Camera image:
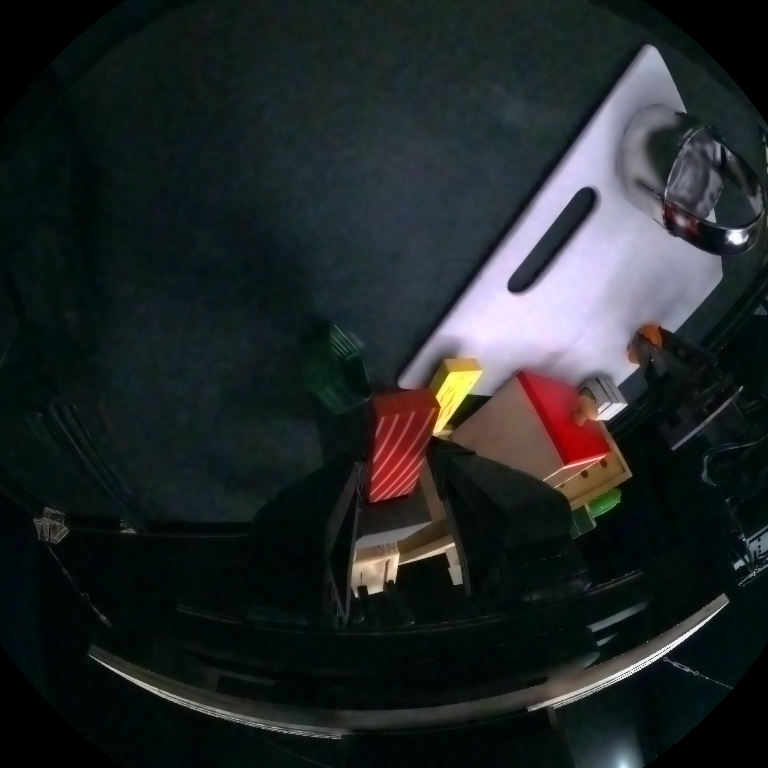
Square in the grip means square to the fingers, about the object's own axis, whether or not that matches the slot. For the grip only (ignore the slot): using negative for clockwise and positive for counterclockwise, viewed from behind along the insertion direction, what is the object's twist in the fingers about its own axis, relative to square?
14.3°
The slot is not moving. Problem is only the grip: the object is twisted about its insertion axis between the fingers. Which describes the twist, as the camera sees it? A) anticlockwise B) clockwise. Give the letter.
A
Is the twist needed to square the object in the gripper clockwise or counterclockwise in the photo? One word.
clockwise
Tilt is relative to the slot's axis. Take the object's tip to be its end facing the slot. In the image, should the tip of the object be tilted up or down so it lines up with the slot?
up
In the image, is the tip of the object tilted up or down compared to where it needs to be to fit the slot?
down
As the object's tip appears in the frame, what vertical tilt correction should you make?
Tip tilted up
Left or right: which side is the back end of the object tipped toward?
Left
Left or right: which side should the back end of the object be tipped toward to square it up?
Right
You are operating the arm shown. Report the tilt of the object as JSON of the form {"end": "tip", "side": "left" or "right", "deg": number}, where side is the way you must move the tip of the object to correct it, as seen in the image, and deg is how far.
{"end": "tip", "side": "left", "deg": 14.0}
